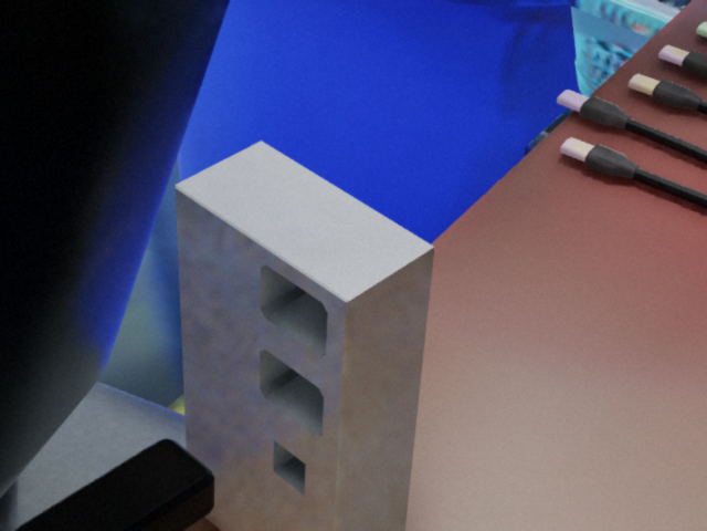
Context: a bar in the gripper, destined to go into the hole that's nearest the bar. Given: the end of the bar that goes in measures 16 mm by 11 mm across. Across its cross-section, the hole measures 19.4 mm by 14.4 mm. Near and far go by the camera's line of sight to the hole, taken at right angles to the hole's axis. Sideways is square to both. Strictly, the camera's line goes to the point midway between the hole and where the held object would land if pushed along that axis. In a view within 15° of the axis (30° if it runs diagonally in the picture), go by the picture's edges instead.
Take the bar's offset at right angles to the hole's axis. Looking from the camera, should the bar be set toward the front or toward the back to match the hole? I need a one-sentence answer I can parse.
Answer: It should be set toward the front.
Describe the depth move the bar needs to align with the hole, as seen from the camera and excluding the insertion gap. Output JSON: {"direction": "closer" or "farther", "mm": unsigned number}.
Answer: {"direction": "closer", "mm": 3}
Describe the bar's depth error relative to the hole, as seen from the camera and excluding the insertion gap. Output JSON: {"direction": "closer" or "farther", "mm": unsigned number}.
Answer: {"direction": "farther", "mm": 3}
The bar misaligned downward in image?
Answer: Yes
